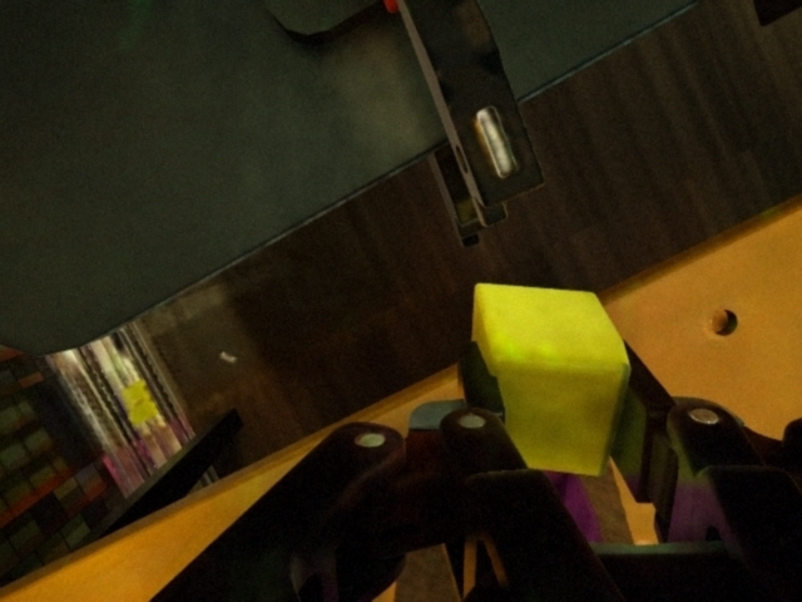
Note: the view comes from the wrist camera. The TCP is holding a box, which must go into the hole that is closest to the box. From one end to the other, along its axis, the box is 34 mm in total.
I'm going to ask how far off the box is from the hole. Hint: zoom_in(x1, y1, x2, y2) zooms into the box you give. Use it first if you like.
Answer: zoom_in(260, 172, 690, 602)
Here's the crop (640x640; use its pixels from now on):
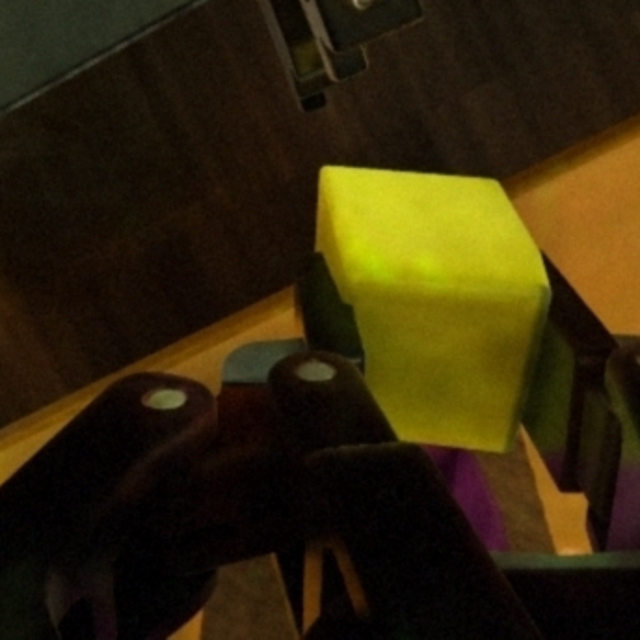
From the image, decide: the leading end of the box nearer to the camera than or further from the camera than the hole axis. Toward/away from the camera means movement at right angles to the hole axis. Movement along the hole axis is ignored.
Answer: Nearer
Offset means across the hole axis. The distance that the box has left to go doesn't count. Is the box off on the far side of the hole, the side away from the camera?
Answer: No
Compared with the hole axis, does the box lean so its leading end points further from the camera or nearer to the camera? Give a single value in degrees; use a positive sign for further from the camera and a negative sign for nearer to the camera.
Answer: 7.7
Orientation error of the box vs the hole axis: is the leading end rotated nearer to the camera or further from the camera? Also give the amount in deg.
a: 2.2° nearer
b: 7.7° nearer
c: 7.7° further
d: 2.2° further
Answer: c
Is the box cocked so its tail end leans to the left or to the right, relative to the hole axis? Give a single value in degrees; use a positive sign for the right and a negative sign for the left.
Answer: 2.6
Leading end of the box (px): (404, 382)
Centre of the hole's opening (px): (395, 486)
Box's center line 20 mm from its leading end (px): (416, 293)
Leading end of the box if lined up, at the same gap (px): (404, 376)
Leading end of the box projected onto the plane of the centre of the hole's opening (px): (395, 493)
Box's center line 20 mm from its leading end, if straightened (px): (411, 283)
